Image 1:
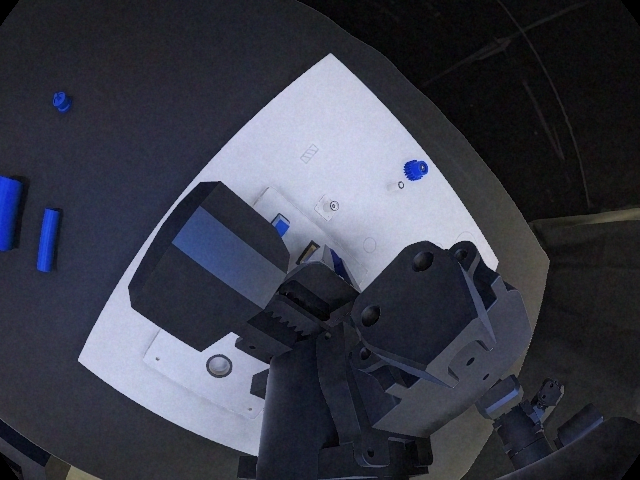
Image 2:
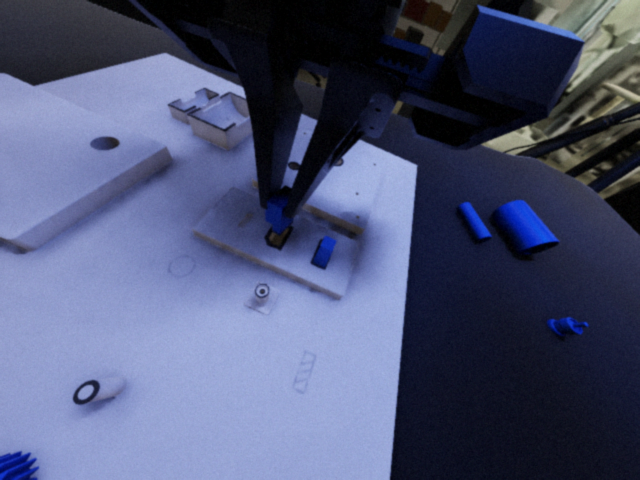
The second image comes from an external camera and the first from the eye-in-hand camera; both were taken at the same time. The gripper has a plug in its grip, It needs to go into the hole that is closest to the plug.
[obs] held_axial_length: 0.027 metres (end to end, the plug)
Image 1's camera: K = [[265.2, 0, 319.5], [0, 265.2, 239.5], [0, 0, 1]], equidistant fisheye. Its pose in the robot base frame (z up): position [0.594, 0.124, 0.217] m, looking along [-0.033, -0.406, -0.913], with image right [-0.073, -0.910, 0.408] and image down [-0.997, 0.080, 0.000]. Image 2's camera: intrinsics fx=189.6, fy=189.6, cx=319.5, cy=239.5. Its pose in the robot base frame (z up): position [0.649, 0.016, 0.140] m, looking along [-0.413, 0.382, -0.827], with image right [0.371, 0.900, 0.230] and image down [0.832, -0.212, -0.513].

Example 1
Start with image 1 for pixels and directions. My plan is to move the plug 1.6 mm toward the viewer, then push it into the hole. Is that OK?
No. That move goes the wrong way. Tilt the plug's tail end 10° toward the top of the picture, pivoting on its leading end. Shift the plug 1.6 mm away from the viewer. Then guide it straight in.
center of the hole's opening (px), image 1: [310, 256]
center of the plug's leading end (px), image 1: [313, 257]
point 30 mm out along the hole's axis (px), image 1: [325, 259]
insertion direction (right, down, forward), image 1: [-0.41, 0.00, 0.91]
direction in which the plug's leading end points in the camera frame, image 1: [-0.38, -0.17, 0.91]
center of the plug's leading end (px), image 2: [281, 226]
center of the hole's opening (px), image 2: [278, 234]
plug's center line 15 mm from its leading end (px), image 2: [282, 210]
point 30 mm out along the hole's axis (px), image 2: [281, 208]
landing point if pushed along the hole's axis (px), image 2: [280, 234]
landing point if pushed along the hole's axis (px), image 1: [308, 256]
